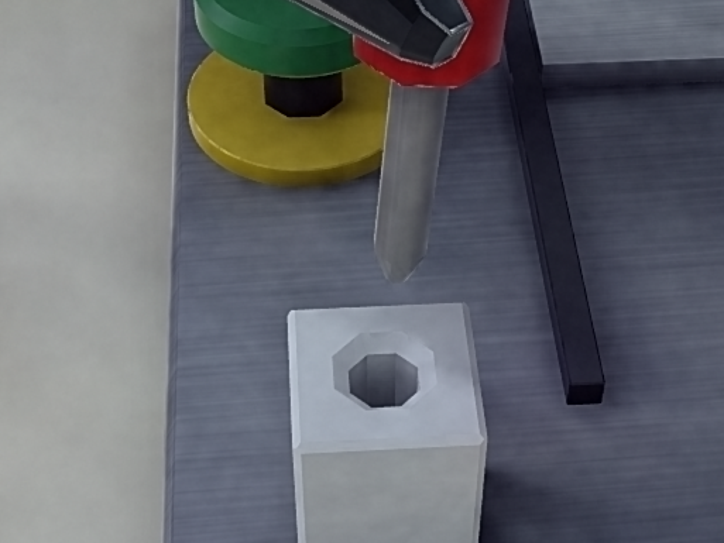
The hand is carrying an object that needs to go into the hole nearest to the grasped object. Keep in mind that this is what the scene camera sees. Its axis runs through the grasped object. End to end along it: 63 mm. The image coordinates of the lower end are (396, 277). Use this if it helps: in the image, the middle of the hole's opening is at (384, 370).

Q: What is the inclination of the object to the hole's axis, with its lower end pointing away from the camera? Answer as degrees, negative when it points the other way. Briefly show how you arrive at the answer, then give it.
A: Lower end at (396, 277)
20 mm back along its center line: (412, 146)
If it were straight, that would be at (398, 150)
The difference has a component of 5.0 px further from the camera
At about 6.02 px/mm, that's 5.0 / 6.02 = 0.8 mm
Its upper end leans asin(0.8 / 20) = 2° that way, so its lower end points nearer to the camera
=> -2
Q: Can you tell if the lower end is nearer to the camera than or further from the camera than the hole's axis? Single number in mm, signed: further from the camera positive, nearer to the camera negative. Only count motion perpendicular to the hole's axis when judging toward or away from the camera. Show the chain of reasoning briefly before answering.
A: Lower end at (396, 277), hole at (384, 370)
Gap along the axis ≈ 16.1 mm
Pushed straight in, it lands at (394, 365)
Its miss has a component of 4.8 px further from the camera
Scale that way ≈ 5.95 px/mm
Offset = 4.8 / 5.95 = 0.8 mm
=> 0.8
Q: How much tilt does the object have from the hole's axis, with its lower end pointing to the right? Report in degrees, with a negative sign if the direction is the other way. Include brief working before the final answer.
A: Lower end at (396, 277)
20 mm back along its center line: (412, 146)
If it were straight, that would be at (398, 150)
The difference has a component of 13.6 px to the right
At about 9.07 px/mm, that's 13.6 / 9.07 = 1.5 mm
Its upper end leans asin(1.5 / 20) = 4° that way, so its lower end points to the left
=> -4
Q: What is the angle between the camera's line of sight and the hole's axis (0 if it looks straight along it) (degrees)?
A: 41
